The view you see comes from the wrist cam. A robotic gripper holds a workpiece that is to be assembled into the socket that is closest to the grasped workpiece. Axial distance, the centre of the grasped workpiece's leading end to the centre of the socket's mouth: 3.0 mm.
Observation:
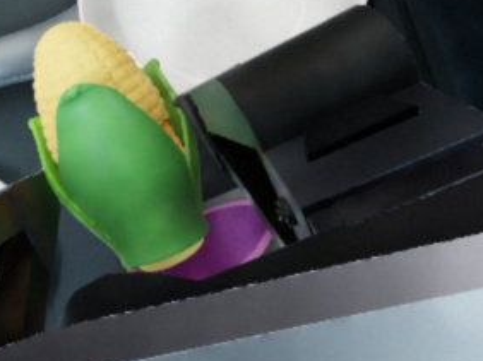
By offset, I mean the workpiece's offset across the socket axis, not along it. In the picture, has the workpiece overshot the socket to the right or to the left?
It has overshot to the left.
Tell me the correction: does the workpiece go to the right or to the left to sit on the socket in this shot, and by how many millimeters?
To the right, 9.7 millimeters
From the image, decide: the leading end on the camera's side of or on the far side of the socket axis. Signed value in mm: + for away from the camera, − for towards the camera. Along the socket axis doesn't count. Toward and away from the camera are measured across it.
-3.1
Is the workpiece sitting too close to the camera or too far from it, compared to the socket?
Too close
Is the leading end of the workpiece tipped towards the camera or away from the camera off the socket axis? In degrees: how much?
4° towards
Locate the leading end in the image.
(171, 252)
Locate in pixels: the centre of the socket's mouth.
(201, 243)
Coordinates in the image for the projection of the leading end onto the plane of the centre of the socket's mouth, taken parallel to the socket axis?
(175, 260)
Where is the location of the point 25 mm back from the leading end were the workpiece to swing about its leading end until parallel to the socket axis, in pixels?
(136, 183)
